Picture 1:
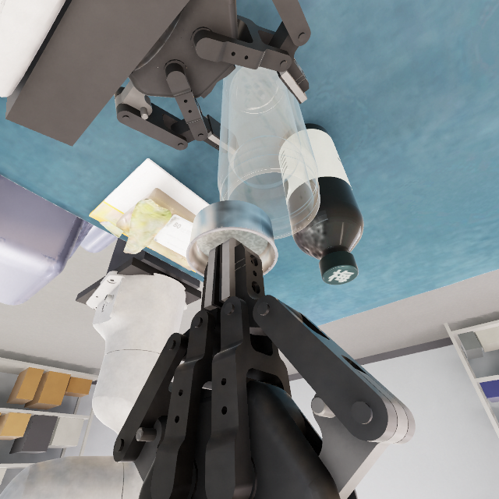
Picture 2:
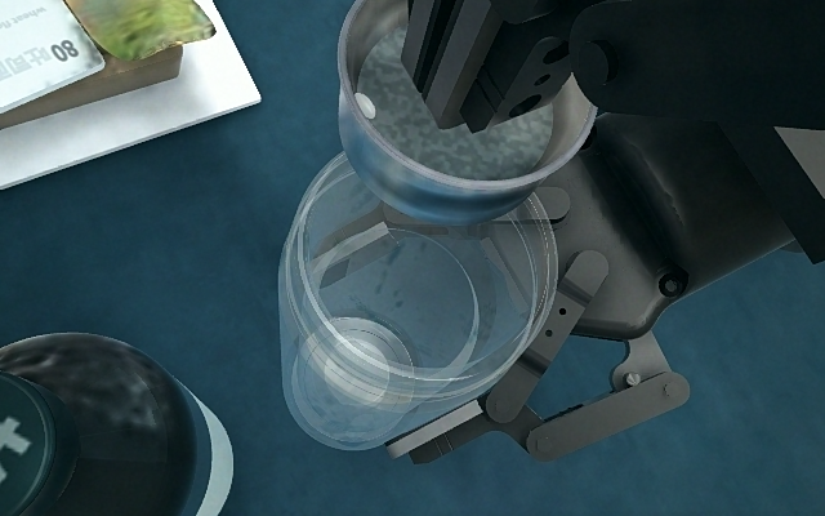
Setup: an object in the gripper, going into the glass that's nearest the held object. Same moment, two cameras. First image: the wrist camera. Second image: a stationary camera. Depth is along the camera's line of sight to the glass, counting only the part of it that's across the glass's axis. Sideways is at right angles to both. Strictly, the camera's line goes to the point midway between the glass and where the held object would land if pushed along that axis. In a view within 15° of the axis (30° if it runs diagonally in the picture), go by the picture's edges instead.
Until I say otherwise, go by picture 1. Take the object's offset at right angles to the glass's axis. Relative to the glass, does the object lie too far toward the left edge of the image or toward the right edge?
It lies too far toward the left edge.
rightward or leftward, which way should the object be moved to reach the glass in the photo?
rightward
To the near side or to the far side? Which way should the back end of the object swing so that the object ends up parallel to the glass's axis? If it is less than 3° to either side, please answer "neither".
neither
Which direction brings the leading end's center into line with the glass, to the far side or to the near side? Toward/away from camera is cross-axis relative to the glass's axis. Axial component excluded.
near side
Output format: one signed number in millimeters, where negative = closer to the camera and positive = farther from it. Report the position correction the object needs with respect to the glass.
-2
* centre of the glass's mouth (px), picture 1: (270, 209)
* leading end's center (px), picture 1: (232, 229)
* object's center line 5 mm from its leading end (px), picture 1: (232, 235)
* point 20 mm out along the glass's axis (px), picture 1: (273, 233)
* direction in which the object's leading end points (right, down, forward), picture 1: [-0.03, -0.79, 0.61]
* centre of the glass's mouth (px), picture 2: (429, 248)
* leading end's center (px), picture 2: (446, 125)
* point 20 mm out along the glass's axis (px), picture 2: (450, 213)
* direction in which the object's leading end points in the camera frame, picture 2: [-0.18, 0.33, 0.93]
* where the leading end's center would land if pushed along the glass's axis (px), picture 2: (434, 153)
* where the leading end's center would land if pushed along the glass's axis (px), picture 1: (232, 214)
